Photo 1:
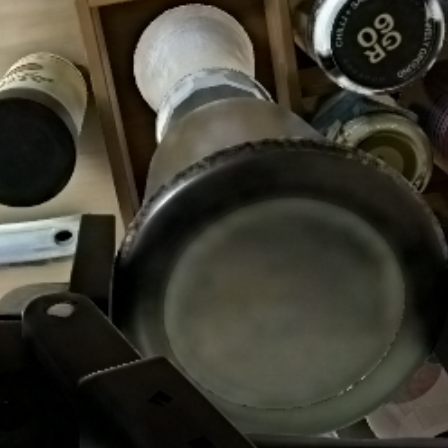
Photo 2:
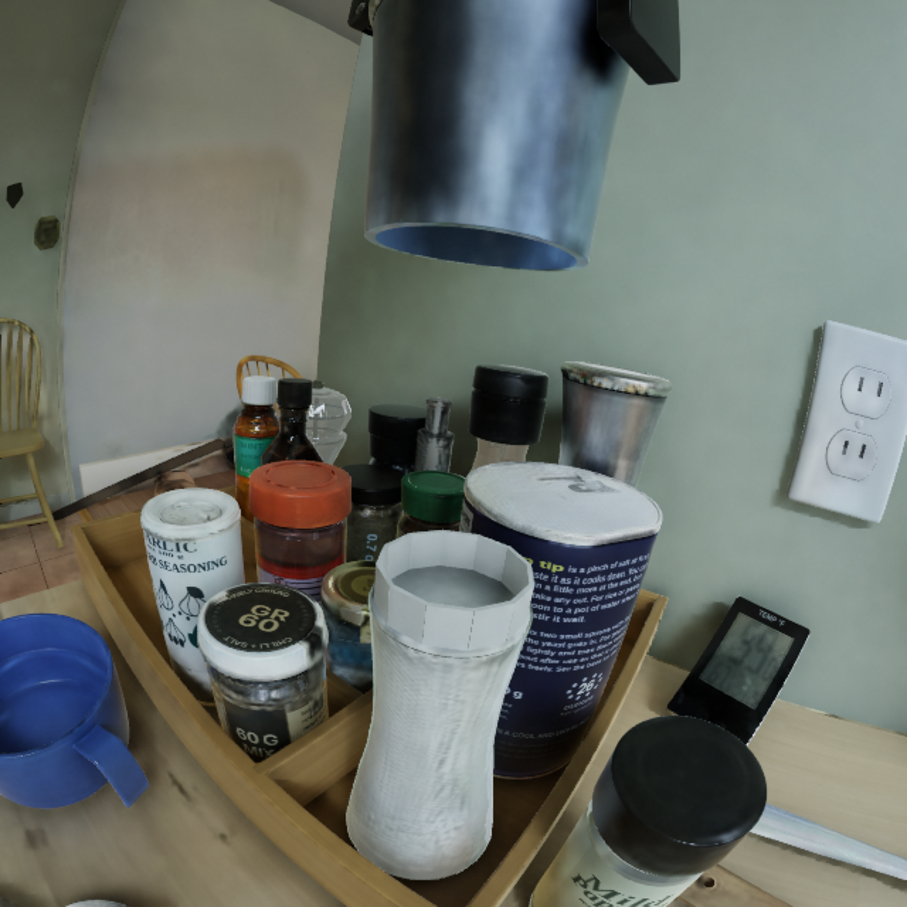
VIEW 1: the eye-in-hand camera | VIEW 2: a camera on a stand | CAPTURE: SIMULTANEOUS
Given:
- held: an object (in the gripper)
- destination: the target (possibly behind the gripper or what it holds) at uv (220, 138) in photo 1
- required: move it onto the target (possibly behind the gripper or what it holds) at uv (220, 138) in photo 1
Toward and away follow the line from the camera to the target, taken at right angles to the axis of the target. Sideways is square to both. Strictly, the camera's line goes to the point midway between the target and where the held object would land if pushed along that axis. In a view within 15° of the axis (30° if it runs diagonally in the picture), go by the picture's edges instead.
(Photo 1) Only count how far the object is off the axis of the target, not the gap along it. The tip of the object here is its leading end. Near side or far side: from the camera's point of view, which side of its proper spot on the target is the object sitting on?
Near side
